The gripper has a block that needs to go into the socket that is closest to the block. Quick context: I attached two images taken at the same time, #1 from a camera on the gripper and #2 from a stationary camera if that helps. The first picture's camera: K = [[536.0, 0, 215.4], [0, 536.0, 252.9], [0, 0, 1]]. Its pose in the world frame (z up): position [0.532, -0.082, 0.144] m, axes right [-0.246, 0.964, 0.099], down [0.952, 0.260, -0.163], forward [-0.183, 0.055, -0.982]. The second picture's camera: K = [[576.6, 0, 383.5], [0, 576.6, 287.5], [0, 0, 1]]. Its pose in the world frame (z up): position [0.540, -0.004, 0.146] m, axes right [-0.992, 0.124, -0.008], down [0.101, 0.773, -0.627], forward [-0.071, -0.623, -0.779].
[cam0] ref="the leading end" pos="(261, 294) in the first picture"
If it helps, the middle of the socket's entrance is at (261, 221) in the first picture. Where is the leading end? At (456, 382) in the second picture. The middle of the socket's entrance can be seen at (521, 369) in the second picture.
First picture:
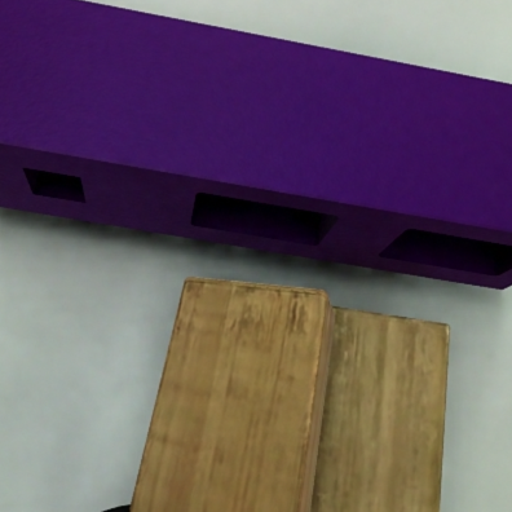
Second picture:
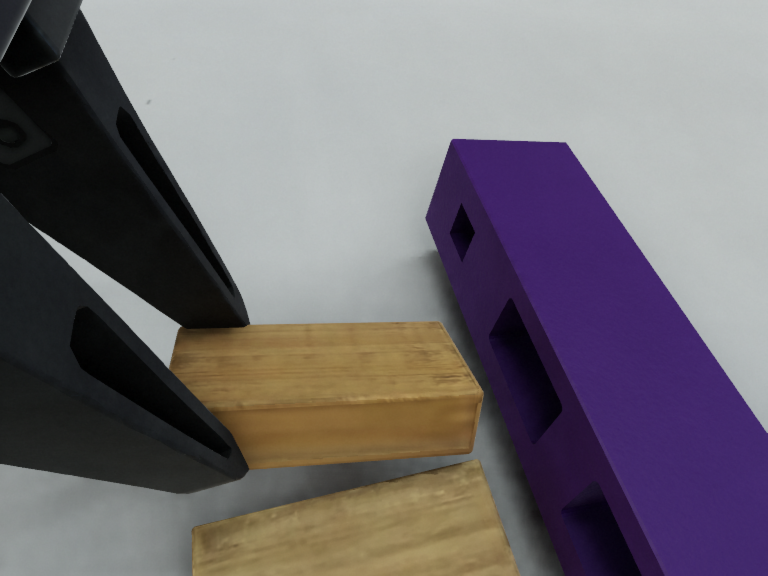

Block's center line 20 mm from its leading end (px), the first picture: (243, 390)
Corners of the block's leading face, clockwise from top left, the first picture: (183, 274), (329, 288), (336, 314), (206, 299)
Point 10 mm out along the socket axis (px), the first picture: (257, 263)
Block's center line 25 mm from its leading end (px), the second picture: (344, 387)
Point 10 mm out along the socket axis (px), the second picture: (482, 373)
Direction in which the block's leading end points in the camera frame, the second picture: [0.97, 0.00, 0.22]
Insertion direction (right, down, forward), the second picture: [0.96, -0.05, 0.29]
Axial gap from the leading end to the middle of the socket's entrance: 17 mm
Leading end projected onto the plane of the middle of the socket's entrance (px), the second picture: (523, 375)
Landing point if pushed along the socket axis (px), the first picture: (268, 222)
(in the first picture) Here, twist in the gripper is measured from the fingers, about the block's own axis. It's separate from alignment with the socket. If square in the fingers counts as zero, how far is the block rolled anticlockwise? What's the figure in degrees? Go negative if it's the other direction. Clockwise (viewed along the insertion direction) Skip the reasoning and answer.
24.3
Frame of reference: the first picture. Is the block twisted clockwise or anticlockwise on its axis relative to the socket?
Anticlockwise
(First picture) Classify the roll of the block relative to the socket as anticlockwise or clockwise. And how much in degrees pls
Anticlockwise, 24.0°
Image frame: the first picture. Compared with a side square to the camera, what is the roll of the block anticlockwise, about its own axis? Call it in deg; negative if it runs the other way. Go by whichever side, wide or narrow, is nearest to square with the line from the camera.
15.4
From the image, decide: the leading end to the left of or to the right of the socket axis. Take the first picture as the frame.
Right
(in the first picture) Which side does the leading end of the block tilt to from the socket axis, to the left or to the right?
Right
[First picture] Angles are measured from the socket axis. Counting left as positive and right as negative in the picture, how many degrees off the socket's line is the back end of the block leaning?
4.7°
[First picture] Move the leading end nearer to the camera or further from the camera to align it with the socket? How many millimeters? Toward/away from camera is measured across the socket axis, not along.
0 mm
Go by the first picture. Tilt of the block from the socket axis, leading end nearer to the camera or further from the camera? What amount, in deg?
Nearer, 0.8°
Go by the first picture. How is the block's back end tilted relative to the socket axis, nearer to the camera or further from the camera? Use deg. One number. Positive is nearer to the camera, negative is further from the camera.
-0.8
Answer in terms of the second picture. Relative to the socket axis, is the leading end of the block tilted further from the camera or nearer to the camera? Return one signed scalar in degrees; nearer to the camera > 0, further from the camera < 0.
3.6
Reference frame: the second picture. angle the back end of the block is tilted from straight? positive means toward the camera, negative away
-3.6°
